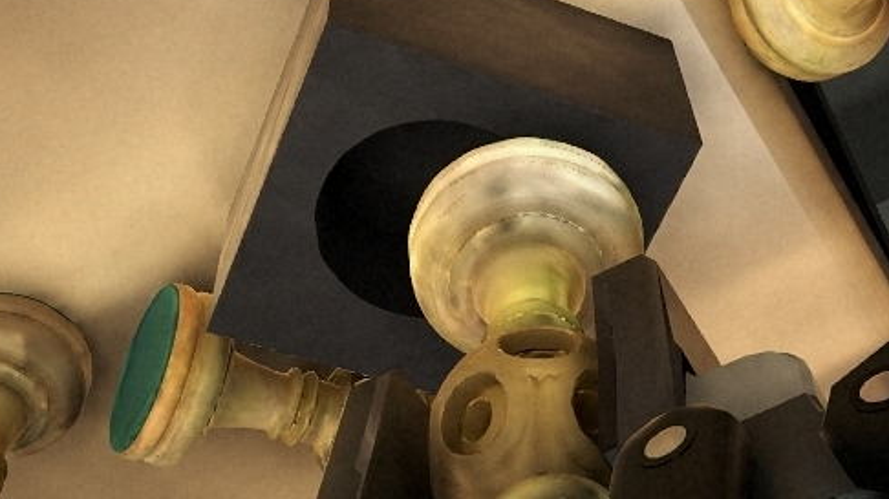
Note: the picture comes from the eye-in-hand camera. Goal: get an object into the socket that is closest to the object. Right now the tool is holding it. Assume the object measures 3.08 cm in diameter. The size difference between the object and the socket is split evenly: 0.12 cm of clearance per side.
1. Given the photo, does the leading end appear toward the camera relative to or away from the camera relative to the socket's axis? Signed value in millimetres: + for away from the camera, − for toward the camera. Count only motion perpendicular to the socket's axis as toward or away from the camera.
-4.7

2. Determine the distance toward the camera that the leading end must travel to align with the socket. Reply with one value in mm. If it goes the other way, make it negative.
-4.7

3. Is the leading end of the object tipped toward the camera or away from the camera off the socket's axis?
away

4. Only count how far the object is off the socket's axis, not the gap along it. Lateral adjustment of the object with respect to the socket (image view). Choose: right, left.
Left

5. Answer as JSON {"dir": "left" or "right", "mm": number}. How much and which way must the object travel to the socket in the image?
{"dir": "left", "mm": 12.4}

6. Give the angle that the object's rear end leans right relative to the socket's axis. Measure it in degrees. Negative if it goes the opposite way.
-1.4

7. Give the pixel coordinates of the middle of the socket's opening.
(434, 222)

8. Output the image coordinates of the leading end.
(526, 238)

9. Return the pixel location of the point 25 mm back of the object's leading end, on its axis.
(533, 344)

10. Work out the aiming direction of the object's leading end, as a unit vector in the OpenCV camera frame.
[-0.06, -0.42, 0.91]

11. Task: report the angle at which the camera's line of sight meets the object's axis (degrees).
29.8 degrees

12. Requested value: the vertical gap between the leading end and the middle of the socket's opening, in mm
12.2 mm

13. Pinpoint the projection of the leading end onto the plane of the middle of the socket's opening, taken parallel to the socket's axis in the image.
(521, 188)

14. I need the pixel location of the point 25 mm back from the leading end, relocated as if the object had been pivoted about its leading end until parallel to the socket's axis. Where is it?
(539, 357)

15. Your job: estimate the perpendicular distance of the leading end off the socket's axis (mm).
13.2 mm
